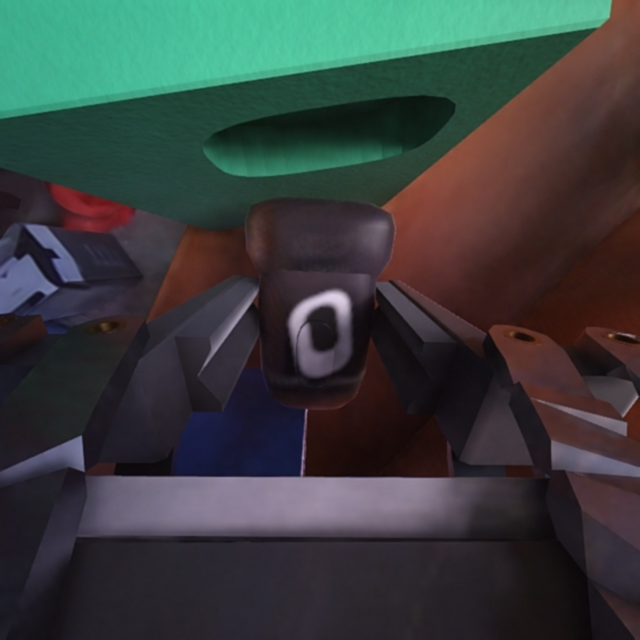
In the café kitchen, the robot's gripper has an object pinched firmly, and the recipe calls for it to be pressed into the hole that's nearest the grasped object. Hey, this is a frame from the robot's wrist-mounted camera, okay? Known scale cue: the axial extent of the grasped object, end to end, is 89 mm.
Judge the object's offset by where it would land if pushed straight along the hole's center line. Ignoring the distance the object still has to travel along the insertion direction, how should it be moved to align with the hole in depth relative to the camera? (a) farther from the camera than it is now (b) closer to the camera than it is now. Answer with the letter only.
b
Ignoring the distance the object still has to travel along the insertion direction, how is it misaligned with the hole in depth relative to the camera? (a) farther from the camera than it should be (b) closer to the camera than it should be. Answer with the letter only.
a
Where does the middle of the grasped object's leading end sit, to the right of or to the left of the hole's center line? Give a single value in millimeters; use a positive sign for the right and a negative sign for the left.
-3
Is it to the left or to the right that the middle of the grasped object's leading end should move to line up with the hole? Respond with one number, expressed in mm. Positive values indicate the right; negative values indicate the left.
3
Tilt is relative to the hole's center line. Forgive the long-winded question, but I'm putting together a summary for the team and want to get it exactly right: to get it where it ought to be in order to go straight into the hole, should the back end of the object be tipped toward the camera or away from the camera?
Toward
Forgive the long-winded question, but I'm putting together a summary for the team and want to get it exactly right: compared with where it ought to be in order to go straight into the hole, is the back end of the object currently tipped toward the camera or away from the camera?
Away
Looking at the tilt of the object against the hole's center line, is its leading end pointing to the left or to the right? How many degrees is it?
11.4° right
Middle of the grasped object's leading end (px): [322, 201]
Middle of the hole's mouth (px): [326, 145]
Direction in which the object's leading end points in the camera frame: [0.06, -0.93, -0.37]
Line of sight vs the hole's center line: 67.6°
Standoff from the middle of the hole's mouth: 7 mm
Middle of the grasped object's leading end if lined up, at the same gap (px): [330, 176]
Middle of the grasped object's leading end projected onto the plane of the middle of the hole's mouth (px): [319, 180]
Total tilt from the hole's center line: 13.5°
